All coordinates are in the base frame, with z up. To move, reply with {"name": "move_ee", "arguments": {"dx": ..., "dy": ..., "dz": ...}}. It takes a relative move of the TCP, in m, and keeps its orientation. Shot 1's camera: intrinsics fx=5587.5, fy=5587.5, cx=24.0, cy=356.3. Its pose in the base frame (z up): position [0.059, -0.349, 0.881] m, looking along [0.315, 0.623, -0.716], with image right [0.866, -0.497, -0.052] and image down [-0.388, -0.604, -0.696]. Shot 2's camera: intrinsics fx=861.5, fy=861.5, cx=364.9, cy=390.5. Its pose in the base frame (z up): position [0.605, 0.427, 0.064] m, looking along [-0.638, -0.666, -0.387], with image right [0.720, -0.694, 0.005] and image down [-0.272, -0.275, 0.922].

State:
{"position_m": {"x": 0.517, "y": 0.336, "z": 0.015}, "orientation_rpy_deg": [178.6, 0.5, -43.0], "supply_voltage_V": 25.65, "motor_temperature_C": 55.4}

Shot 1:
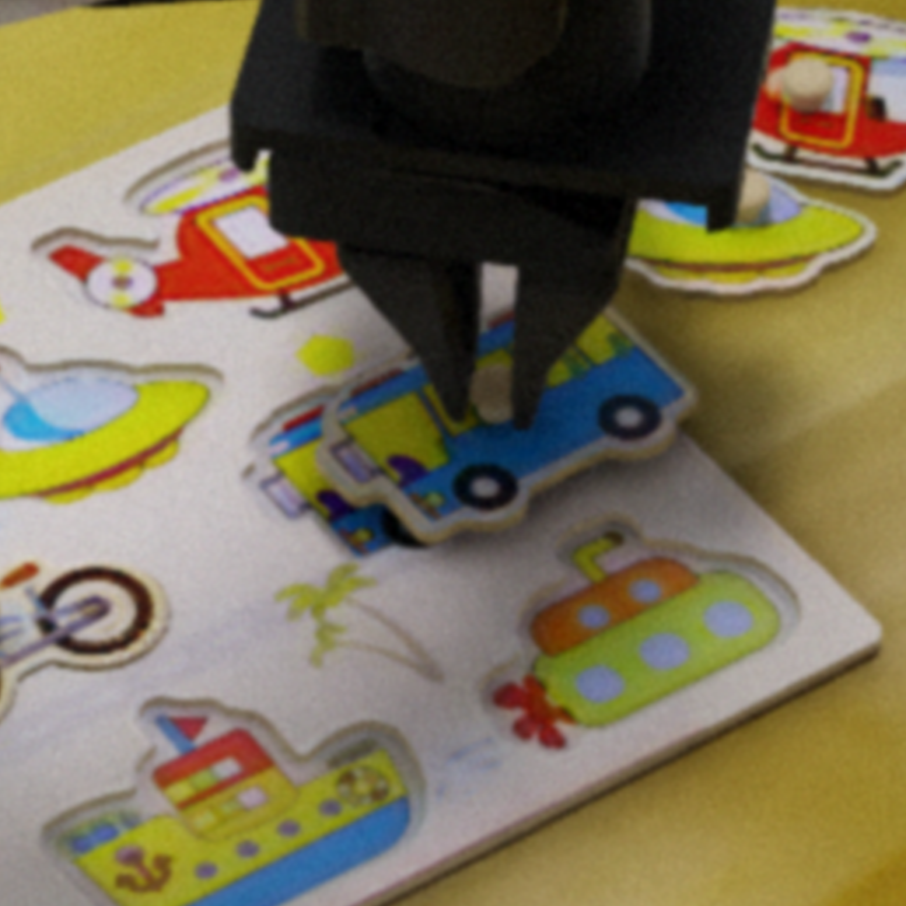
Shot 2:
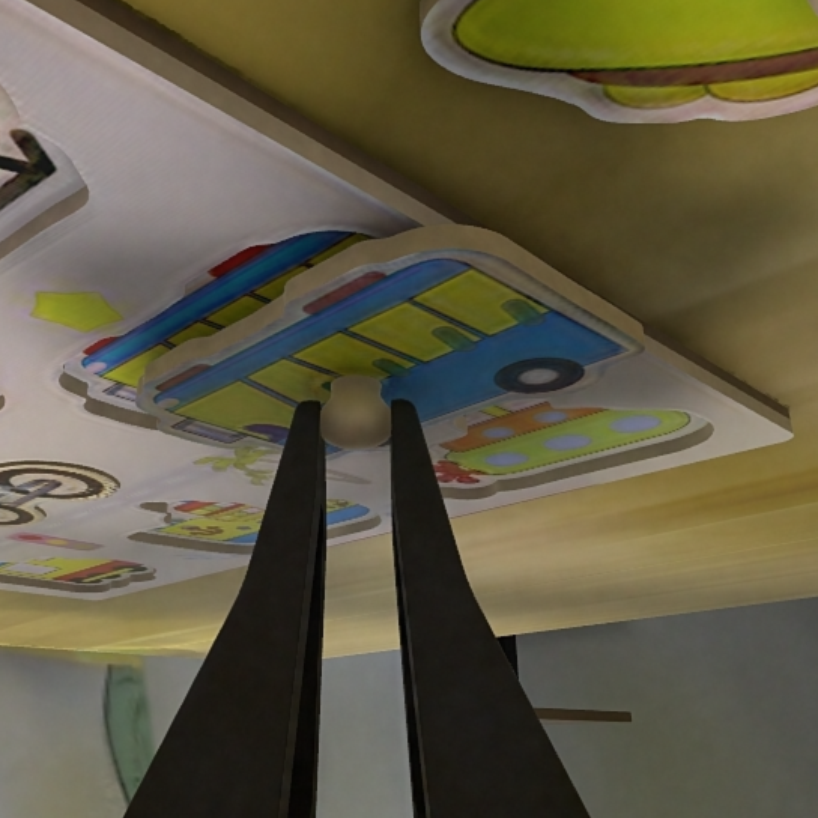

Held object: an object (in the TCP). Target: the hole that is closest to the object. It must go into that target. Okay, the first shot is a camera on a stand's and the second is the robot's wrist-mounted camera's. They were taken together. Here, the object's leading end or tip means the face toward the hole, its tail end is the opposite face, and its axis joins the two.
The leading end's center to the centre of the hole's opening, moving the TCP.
{"name": "move_ee", "arguments": {"dx": -0.014, "dy": 0.006, "dz": -0.002}}

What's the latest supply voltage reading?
25.65 V
